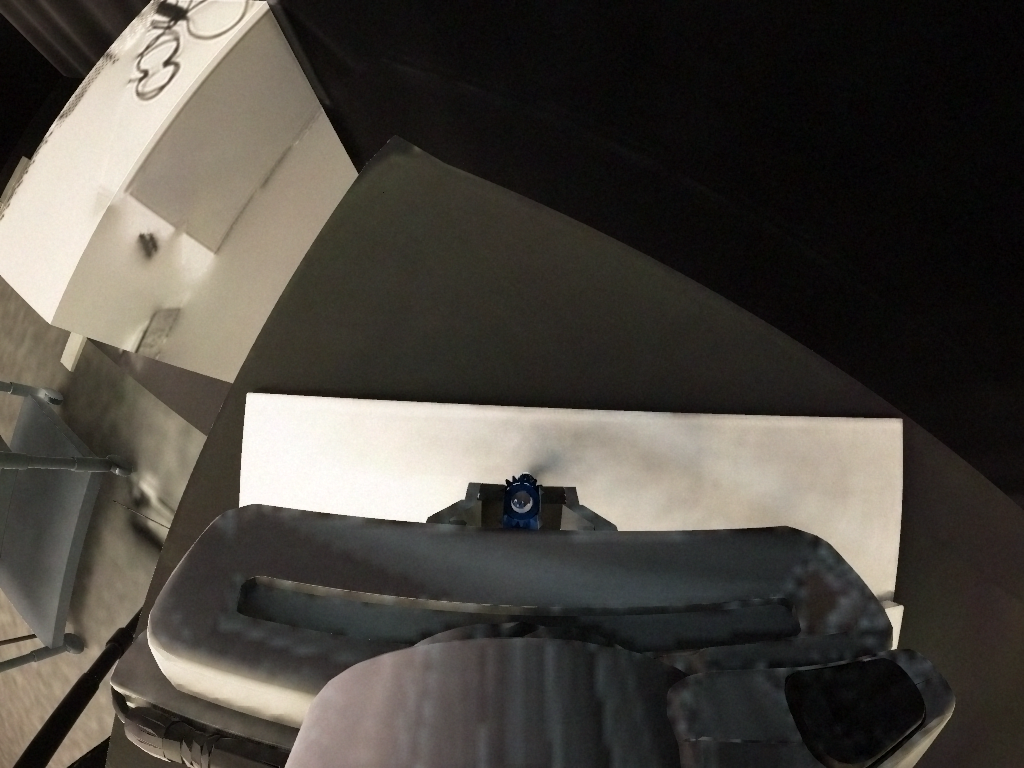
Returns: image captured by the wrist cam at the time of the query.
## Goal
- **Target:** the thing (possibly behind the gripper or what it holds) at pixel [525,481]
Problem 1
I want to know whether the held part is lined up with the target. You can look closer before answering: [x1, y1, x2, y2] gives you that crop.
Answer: [480, 460, 580, 560]
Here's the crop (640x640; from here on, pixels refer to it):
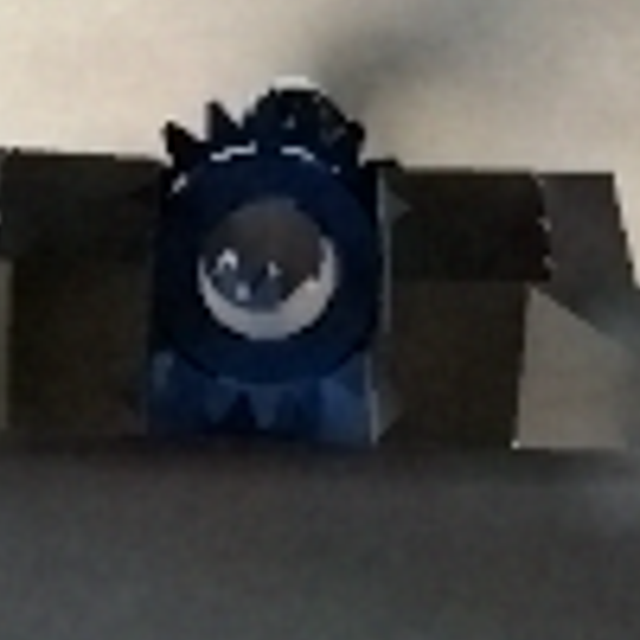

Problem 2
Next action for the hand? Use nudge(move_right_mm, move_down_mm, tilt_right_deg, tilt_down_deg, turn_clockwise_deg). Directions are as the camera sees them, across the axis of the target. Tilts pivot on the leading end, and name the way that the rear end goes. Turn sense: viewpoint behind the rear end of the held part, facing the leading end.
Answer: nudge(2.1, -7.5, -1, 1, 0)
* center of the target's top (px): [293, 140]
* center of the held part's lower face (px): [262, 251]
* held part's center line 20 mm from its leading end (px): [266, 270]
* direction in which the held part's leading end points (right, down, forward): [0.00, 0.17, 0.98]

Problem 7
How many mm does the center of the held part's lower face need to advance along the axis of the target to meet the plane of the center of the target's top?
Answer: Can't tell exactly from nearly end-on: about 0 to 7 mm. A look from the side would help.
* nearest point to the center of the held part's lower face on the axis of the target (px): [293, 141]
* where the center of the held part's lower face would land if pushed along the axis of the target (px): [262, 248]
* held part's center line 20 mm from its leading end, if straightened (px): [263, 277]
